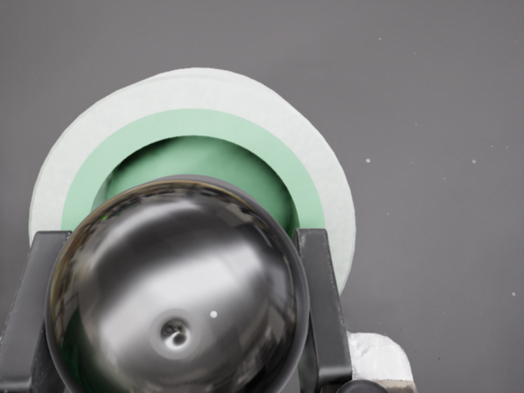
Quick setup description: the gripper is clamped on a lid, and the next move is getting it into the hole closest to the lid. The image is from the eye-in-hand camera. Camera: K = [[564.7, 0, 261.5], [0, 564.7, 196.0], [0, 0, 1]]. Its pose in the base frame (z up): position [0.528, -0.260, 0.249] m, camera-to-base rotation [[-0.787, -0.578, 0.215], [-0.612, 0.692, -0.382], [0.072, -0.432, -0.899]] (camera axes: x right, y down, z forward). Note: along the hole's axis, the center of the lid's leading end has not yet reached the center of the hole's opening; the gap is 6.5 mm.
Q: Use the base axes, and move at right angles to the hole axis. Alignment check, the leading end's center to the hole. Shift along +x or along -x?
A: +x
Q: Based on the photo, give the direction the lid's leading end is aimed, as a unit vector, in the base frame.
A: [0.31, -0.36, -0.88]
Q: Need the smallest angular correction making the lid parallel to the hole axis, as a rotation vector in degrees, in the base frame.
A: [-10, -7, -1]
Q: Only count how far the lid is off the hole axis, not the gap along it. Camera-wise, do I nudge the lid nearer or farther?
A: nearer
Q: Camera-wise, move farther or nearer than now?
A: Nearer
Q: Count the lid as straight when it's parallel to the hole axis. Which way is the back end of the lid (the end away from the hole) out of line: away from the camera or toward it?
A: Toward it
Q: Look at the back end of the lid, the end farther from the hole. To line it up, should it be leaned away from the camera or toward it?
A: Away
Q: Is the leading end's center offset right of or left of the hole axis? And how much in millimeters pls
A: Left, 0.4 mm
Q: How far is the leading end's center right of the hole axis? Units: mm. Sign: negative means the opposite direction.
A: -0.4
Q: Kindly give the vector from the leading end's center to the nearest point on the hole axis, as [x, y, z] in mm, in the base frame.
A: [2.4, -5.4, 4.9]
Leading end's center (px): [188, 275]
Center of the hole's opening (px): [195, 240]
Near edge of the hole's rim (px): [212, 136]
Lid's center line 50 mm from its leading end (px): [176, 328]
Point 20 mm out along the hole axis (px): [190, 268]
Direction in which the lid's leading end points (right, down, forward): [-0.09, -0.05, 0.99]
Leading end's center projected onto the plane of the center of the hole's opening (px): [189, 266]
